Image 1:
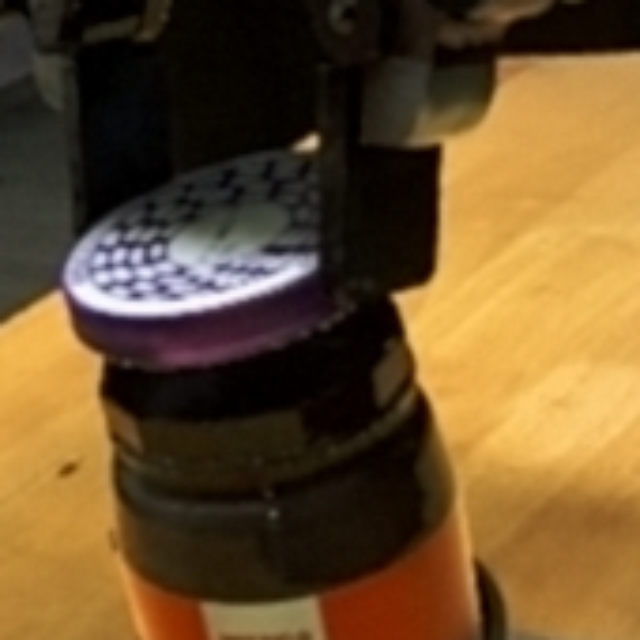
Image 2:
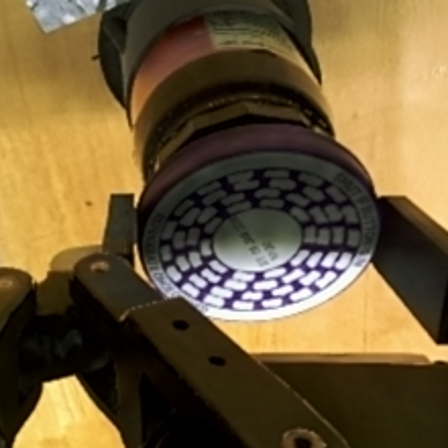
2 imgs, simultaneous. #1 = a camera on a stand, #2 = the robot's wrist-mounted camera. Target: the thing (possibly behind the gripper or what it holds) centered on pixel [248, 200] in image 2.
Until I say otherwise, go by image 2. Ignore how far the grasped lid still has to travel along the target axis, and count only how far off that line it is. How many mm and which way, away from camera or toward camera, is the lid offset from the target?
3.3 mm toward the camera.
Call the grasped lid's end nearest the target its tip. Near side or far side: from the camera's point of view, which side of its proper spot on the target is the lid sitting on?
Near side
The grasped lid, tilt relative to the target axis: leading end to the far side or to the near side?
Near side
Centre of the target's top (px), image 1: (248, 346)
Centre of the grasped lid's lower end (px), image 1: (238, 269)
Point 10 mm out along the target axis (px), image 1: (237, 298)
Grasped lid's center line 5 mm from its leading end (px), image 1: (231, 245)
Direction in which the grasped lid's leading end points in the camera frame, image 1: [0.31, 0.79, 0.52]
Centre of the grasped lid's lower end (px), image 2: (252, 222)
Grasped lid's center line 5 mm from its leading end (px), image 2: (255, 235)
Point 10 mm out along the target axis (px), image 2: (254, 220)
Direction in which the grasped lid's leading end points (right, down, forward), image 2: [0.01, -0.57, 0.82]
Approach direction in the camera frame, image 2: [0.02, -0.50, 0.87]
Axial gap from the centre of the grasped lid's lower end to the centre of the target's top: 14.5 mm
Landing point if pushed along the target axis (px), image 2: (244, 192)
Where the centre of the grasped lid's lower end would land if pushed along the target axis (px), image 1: (253, 337)
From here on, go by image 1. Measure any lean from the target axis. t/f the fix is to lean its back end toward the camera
false
